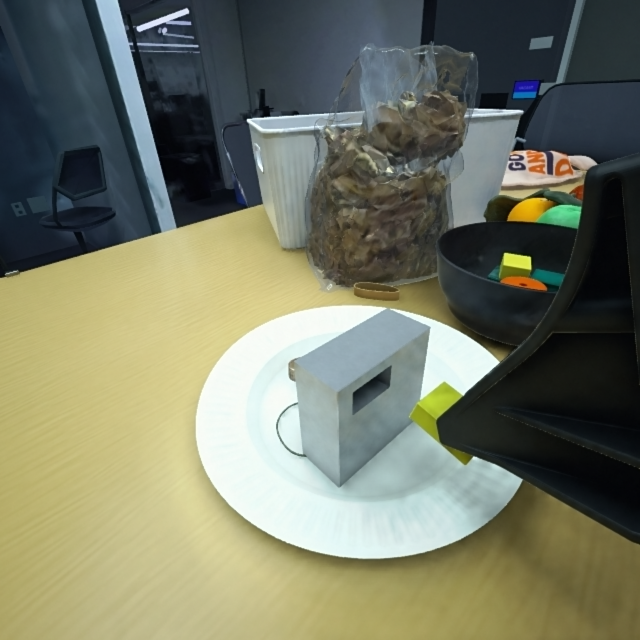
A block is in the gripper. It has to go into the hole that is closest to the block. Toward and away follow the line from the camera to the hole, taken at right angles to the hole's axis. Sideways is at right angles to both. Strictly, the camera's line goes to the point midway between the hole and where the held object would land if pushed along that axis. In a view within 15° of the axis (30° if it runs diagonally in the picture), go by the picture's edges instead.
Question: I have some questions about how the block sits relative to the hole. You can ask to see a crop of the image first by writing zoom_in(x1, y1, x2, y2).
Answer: zoom_in(330, 300, 490, 460)
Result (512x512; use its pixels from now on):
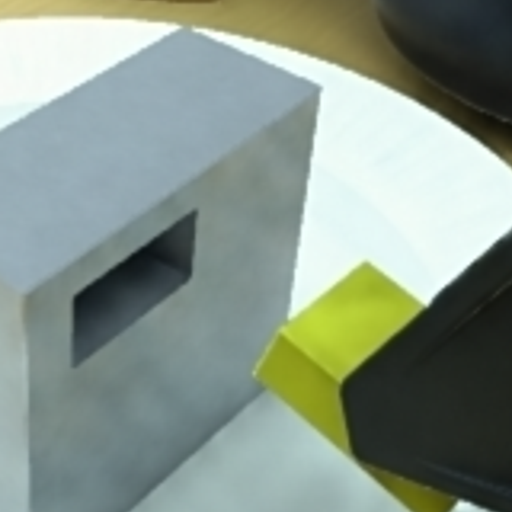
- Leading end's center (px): [309, 314]
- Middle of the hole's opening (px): [136, 286]
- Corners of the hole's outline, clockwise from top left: [72, 296], [197, 206], [191, 278], [71, 370]
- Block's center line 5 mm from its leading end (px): [336, 335]
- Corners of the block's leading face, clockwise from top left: [278, 327], [366, 256], [337, 302], [250, 375]
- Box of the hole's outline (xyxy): [71, 206, 197, 370]
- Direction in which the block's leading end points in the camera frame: [-0.67, -0.56, 0.49]
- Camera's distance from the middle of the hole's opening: 20.4 cm
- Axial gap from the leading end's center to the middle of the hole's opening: 27.4 mm
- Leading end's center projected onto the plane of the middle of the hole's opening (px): [172, 233]
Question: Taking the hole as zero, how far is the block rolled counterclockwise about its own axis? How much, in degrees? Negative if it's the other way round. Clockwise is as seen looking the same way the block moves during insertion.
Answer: -7
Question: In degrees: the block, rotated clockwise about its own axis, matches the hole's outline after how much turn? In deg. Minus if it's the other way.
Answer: -7
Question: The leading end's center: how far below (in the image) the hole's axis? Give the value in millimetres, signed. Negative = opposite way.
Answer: -11.0
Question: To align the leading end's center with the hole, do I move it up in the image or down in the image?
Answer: Down
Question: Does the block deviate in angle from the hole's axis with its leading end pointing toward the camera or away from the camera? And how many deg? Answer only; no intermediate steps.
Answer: Toward, 11°
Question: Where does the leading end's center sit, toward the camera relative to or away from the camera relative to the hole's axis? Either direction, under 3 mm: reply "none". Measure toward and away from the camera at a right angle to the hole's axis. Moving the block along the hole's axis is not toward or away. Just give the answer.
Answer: none
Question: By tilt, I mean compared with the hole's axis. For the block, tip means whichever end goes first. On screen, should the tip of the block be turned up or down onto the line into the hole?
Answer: down
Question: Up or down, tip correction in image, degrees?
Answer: Down 9°
